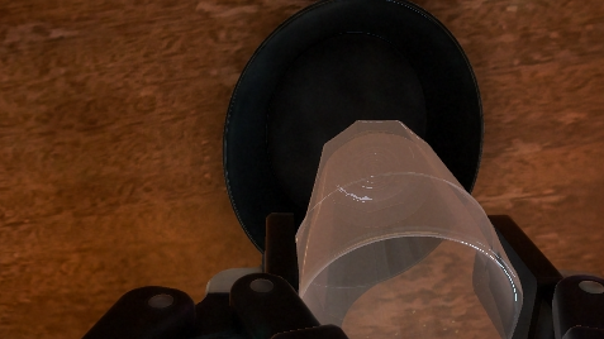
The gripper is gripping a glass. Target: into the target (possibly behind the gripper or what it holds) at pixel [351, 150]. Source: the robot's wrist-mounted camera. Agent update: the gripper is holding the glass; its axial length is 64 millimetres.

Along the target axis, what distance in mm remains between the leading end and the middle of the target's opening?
Unclear when looking along the axis: about 9 to 30 mm. A look from the side would settle it.
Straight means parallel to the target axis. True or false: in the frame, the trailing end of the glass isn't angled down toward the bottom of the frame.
False
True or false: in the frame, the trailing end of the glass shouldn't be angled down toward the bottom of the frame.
True
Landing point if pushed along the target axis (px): [370, 159]
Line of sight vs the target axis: 11°
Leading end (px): [373, 167]
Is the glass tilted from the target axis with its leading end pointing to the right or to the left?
Left
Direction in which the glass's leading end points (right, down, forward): [0.02, -0.60, 0.80]
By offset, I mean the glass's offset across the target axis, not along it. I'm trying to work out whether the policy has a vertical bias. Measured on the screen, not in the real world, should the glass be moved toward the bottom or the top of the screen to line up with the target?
Top
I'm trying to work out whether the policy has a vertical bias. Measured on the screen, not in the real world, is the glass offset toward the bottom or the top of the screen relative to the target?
Bottom
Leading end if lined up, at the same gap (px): [352, 158]
